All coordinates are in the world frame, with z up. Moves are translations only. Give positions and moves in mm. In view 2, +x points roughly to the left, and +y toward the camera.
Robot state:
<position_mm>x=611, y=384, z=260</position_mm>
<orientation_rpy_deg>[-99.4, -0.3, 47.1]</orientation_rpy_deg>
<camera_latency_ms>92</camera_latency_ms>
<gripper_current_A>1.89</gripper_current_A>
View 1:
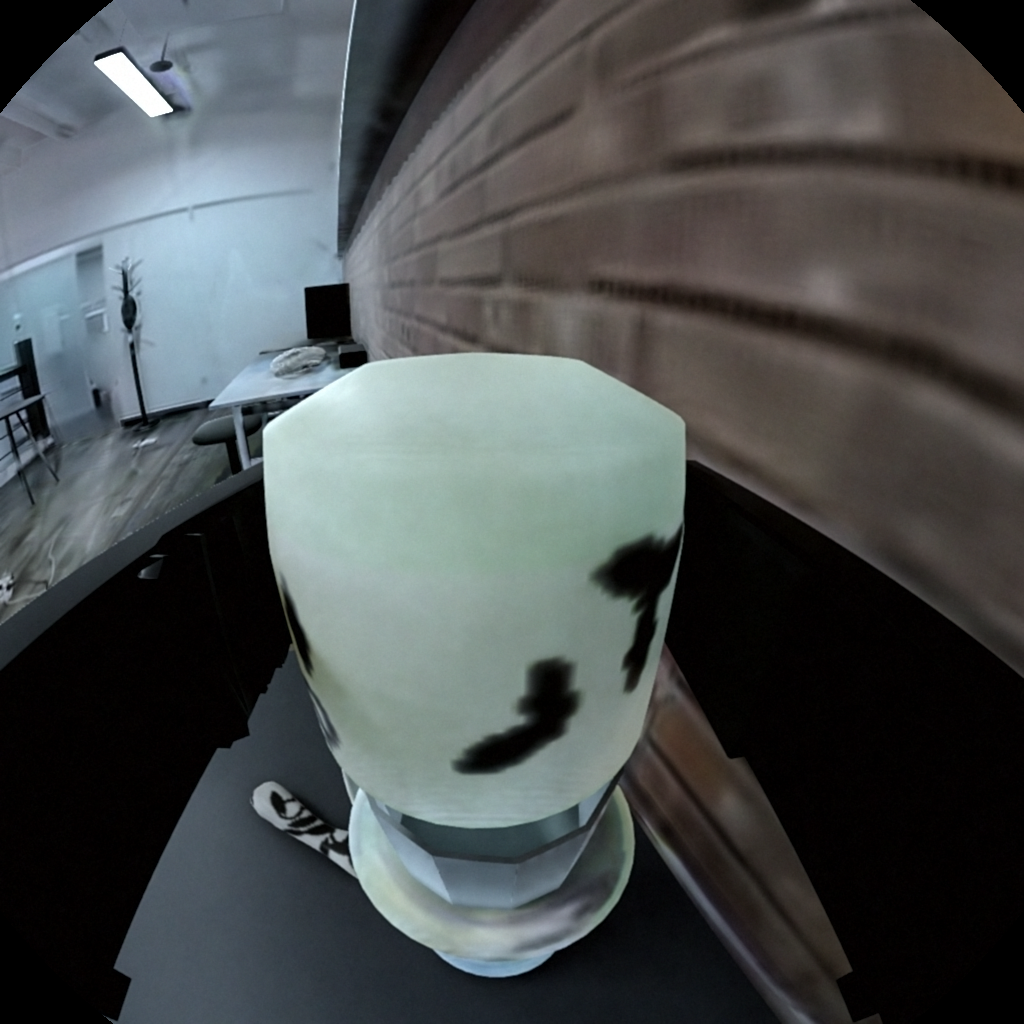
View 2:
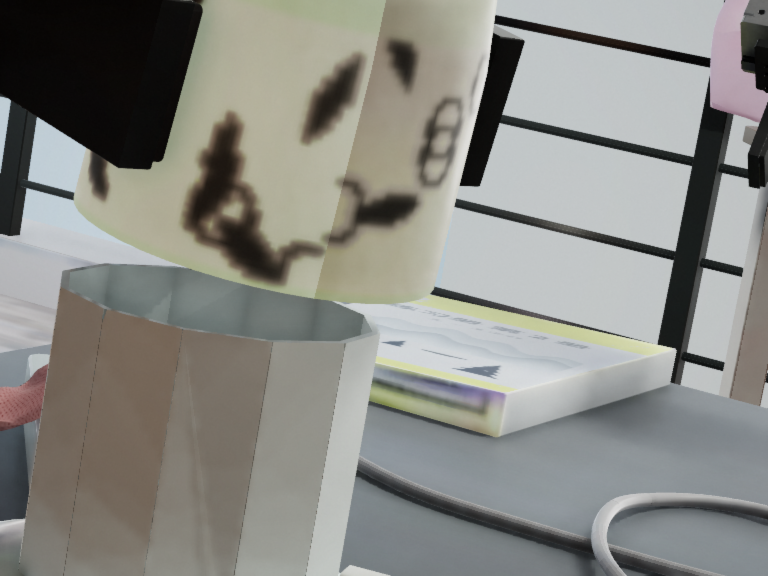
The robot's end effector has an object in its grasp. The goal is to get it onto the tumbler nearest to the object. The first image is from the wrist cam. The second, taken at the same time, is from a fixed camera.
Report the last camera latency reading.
92 ms

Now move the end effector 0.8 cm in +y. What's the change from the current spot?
x=0, y=8, z=0

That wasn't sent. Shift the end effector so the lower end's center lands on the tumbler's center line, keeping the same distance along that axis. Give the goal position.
x=616, y=382, z=260
